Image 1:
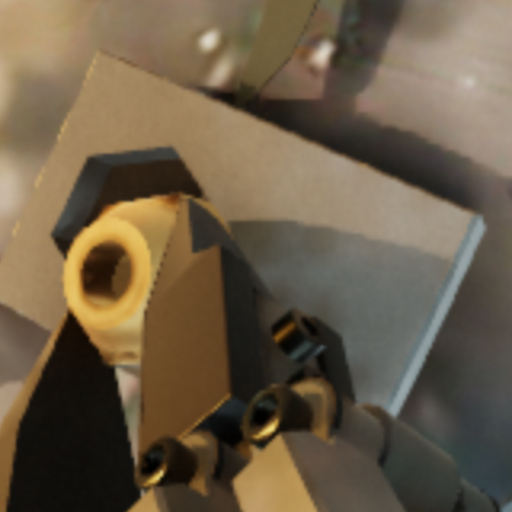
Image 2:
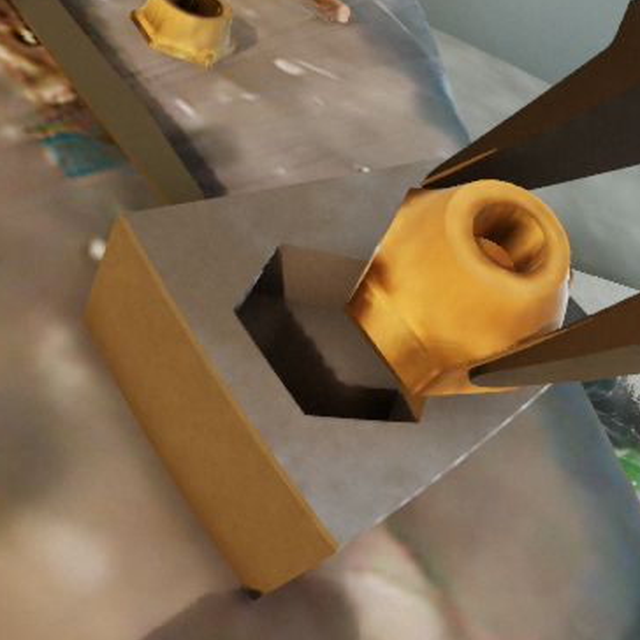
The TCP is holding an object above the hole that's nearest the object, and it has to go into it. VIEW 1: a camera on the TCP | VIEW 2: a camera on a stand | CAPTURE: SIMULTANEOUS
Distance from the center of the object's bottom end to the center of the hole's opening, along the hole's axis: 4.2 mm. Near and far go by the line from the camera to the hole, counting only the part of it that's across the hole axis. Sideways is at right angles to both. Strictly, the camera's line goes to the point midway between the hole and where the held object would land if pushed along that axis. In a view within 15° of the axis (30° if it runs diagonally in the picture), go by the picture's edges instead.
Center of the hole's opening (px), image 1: x=134, y=228
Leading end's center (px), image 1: x=181, y=288
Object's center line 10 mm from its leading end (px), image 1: x=141, y=280
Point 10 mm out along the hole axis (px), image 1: x=111, y=222
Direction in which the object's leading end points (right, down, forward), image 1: [0.60, 0.26, 0.76]
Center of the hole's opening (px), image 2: x=345, y=329
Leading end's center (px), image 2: x=446, y=310
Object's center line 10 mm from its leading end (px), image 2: x=478, y=273
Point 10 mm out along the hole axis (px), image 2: x=386, y=280
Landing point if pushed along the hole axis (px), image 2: x=429, y=328
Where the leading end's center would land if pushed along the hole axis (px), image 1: x=189, y=289
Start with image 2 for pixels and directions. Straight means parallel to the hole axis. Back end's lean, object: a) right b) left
b
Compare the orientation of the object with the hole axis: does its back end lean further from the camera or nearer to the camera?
Nearer
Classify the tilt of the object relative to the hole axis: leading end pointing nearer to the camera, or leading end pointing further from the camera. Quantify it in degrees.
18 degrees further
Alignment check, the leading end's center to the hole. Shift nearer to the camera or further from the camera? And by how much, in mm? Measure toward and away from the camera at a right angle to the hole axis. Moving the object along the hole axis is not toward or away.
10.9 mm nearer
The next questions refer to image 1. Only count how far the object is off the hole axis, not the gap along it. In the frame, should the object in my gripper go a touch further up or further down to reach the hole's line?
up
